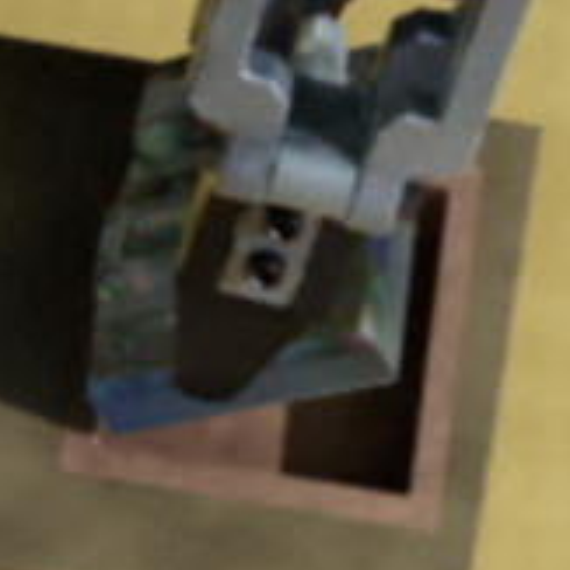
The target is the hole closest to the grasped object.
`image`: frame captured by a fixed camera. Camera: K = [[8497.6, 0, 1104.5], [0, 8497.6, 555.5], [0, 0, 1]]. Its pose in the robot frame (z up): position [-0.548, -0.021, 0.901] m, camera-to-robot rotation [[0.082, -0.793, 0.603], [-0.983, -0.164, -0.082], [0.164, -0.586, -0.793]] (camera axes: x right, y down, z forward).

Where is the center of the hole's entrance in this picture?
[274, 313]

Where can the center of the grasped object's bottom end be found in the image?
[279, 259]

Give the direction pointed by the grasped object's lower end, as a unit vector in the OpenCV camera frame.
[0.36, 0.59, 0.72]

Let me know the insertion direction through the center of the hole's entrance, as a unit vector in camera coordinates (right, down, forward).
[-0.16, 0.59, 0.79]

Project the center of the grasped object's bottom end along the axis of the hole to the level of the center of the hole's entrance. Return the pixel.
[271, 313]

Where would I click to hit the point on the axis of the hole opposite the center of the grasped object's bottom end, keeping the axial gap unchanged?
[282, 259]

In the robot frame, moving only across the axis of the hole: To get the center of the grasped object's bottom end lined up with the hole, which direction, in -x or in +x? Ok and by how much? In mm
0.2 mm +x

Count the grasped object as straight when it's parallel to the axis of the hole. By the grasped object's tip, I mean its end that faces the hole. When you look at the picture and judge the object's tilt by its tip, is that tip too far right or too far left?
The tip is too far right.

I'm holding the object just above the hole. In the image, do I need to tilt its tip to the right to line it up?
No

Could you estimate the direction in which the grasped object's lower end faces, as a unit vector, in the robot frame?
[-0.01, -0.51, -0.86]

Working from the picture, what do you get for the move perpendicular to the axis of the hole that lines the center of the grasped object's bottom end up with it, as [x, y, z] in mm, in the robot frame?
[0.2, -0.3, 0.0]

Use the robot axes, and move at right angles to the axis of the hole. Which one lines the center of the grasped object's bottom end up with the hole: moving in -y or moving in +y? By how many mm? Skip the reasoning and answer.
0.3 mm -y

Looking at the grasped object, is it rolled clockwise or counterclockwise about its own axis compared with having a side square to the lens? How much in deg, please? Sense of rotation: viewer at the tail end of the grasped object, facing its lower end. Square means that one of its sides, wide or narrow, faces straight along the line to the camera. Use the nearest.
32.7° clockwise
